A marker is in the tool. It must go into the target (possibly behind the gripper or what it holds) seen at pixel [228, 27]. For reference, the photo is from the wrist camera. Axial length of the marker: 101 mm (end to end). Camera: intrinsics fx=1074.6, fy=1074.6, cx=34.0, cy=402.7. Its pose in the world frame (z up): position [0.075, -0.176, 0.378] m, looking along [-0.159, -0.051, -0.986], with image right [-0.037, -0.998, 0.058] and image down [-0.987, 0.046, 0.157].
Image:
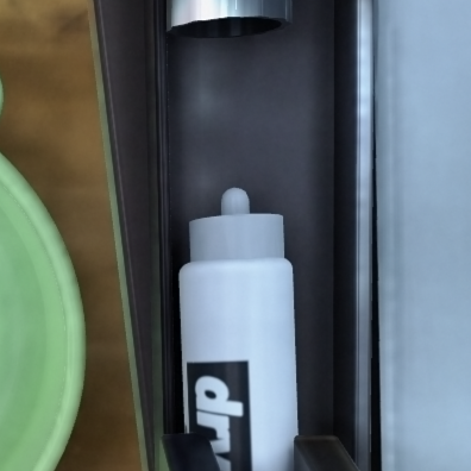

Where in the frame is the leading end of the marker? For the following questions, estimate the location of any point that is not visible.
(234, 187)
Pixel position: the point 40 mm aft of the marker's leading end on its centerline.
(243, 442)
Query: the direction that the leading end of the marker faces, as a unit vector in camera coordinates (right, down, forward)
[-0.04, -1.00, -0.05]
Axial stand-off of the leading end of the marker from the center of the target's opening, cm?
2.37 cm
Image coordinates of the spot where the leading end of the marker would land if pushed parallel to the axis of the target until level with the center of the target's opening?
(233, 29)
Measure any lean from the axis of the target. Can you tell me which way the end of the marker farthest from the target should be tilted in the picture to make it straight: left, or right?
Left
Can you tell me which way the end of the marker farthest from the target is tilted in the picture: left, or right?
Right
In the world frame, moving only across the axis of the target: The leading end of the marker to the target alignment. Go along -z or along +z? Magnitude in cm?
+z, 0.13 cm
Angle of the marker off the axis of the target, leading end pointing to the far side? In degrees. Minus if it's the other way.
6.2
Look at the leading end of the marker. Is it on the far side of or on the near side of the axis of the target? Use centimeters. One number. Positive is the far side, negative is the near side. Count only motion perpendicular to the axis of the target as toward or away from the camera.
0.15
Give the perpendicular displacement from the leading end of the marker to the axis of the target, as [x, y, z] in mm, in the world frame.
[0.0, 1.1, 1.3]
